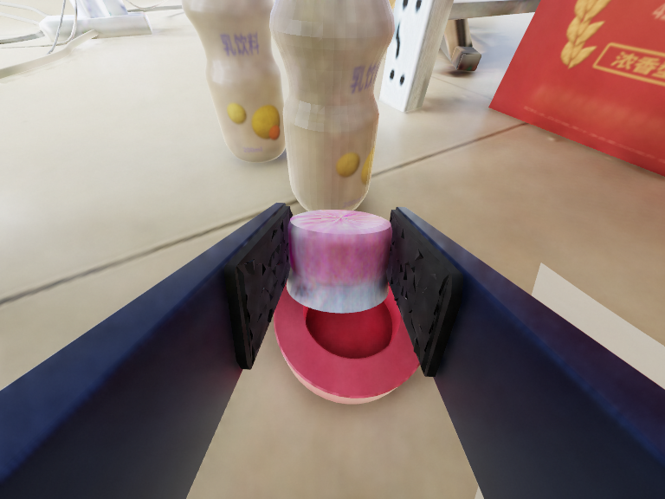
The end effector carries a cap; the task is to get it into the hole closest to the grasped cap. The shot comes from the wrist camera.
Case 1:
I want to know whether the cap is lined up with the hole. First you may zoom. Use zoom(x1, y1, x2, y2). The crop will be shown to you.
zoom(200, 160, 450, 410)
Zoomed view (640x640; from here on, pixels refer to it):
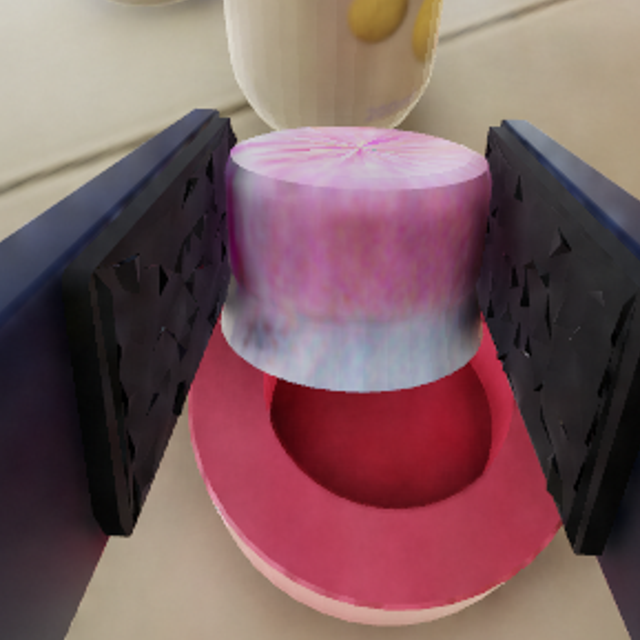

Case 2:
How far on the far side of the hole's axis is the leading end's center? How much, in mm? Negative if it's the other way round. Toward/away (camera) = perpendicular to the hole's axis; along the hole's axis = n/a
+2

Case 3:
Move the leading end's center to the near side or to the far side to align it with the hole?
near side

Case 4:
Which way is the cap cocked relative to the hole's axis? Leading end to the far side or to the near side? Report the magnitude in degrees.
near side, 30.2 deg

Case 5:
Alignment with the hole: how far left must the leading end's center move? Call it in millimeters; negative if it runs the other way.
-7

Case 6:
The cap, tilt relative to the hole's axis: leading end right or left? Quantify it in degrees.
right, 3.5 deg

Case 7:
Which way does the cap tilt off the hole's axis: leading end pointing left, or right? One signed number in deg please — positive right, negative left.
+3.5
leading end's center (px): (351, 313)
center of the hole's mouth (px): (387, 375)
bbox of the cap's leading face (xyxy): [221, 261, 482, 391]
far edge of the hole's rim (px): (399, 274)
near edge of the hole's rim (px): (373, 507)
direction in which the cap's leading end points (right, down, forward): [-0.04, 0.94, 0.35]
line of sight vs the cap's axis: 61.4 deg
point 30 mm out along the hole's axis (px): (408, 273)
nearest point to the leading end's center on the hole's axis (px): (396, 330)
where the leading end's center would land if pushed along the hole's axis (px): (348, 360)
